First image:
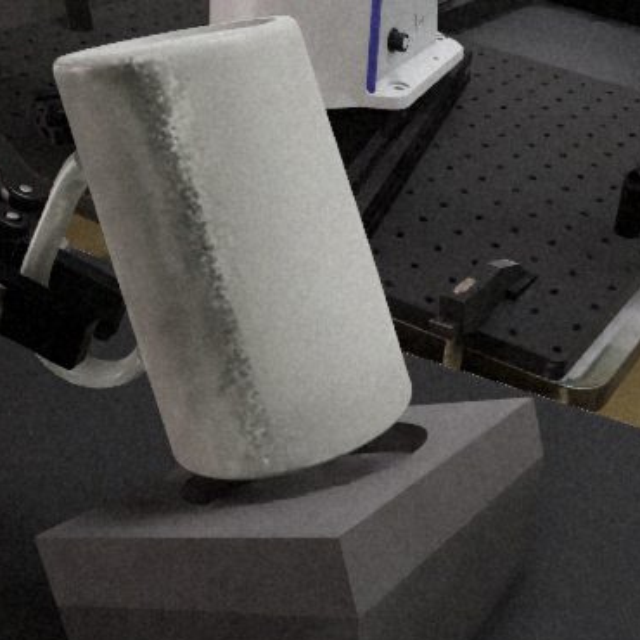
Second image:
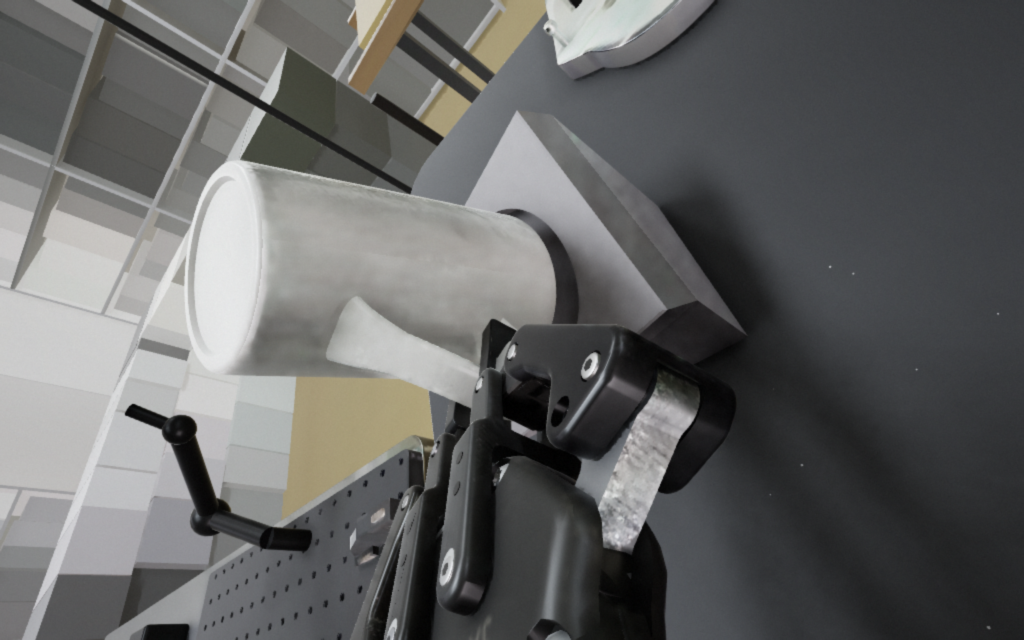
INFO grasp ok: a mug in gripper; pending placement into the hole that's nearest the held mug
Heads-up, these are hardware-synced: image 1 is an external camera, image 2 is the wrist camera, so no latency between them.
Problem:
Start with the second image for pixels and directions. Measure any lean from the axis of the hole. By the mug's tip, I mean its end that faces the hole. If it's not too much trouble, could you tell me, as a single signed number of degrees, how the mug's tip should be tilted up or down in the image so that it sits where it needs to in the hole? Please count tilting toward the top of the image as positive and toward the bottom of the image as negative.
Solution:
+12°
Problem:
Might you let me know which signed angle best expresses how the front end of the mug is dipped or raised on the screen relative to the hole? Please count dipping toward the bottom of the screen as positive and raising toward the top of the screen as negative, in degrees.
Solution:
+12°
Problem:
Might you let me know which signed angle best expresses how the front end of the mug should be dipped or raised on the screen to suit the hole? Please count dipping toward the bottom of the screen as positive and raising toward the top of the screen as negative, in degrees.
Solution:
-12°
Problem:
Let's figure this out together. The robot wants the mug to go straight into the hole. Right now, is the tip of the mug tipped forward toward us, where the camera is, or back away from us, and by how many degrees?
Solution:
Back away from us, 8 degrees.
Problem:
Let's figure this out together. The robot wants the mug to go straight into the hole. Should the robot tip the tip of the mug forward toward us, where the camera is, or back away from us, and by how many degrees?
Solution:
Forward toward us, 8 degrees.
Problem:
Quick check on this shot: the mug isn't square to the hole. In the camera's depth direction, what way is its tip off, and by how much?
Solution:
Away from the camera, 8°
